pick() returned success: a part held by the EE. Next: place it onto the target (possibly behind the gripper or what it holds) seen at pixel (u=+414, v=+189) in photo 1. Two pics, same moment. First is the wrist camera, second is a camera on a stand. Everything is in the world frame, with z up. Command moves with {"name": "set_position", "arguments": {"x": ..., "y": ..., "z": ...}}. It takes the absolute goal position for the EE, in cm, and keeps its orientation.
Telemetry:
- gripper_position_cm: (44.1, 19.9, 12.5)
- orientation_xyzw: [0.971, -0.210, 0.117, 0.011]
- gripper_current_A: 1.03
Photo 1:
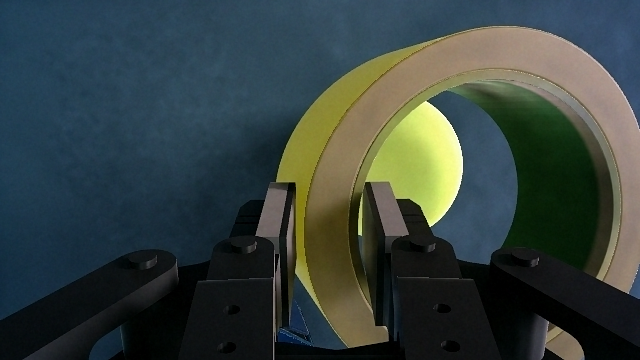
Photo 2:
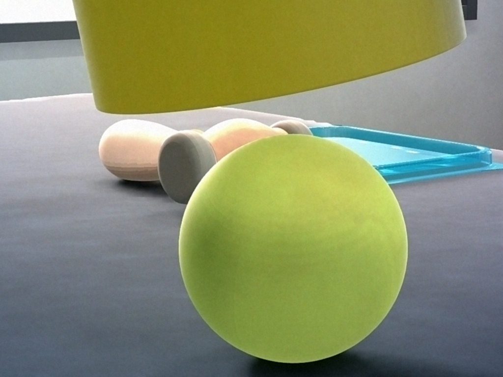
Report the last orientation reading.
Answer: [0.971, -0.210, 0.117, 0.011]

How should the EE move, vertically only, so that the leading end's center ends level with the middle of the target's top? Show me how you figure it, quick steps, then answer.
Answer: Now at (44.1, 19.9, 12.5)
Move by (0.0, 0.0, -1.9)
x: 44.1 + 0.0 = 44.1
y: 19.9 + 0.0 = 19.9
z: 12.5 - 1.9 = 10.6
So: {"name": "set_position", "arguments": {"x": 44.1, "y": 19.9, "z": 10.6}}
